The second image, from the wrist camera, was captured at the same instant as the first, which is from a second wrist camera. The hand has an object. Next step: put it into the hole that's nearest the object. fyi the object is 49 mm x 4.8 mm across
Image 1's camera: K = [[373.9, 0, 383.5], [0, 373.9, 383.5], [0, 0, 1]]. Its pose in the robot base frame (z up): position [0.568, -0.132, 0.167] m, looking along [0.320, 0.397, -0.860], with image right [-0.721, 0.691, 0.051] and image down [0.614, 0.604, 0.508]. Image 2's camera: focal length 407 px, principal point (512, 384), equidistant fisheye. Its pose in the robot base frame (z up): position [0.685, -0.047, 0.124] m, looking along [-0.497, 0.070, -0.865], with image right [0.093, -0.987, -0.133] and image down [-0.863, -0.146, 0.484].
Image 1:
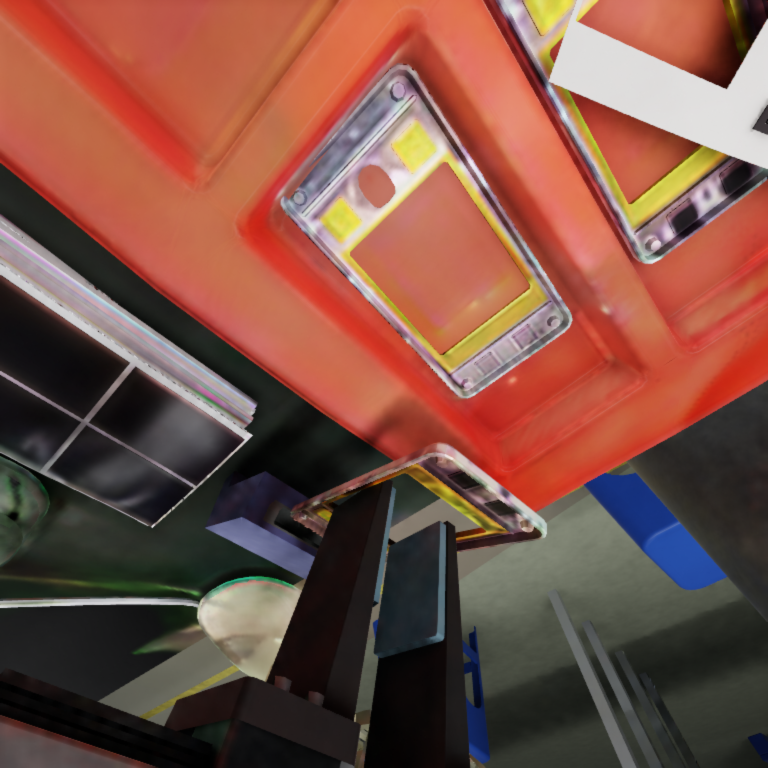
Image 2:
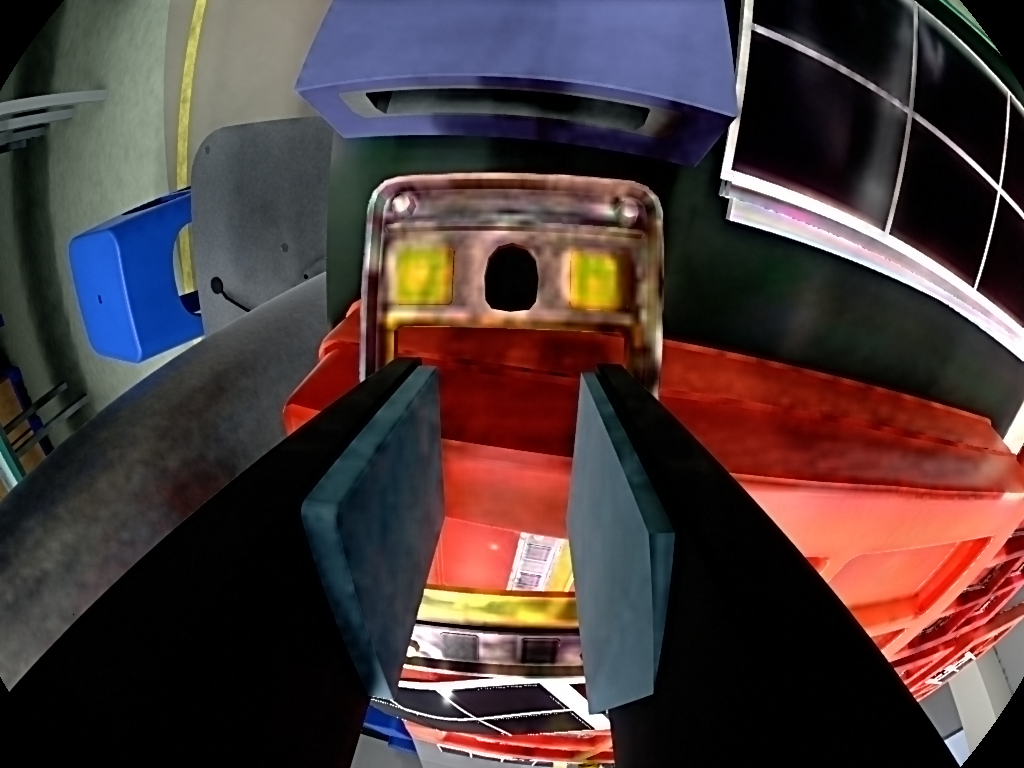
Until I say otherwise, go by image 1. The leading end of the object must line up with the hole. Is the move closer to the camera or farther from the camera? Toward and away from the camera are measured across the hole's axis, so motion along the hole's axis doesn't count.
Farther

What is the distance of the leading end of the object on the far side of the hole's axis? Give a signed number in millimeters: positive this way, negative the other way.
-5

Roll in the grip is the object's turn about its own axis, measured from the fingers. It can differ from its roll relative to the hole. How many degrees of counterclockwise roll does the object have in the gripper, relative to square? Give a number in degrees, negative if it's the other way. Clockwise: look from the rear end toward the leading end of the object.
0

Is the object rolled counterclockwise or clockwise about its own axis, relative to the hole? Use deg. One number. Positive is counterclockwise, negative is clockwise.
-3

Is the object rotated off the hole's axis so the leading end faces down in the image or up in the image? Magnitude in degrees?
3° down

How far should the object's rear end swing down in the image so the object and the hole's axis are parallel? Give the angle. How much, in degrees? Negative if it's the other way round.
3

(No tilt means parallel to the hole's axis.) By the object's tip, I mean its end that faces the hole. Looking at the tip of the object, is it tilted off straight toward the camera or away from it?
Away

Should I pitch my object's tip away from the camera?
No.
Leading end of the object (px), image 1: (331, 536)
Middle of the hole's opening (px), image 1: (320, 539)
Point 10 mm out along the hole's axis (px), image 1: (332, 537)
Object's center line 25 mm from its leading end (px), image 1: (362, 528)
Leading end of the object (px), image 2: (514, 177)
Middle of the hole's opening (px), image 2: (502, 102)
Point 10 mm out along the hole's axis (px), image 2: (494, 146)
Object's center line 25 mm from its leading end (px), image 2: (509, 324)
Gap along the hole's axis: 17 mm
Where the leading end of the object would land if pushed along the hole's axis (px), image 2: (528, 97)
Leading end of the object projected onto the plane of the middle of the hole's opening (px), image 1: (311, 539)

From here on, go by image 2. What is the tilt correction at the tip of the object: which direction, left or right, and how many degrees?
Right, 6°

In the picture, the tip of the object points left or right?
left
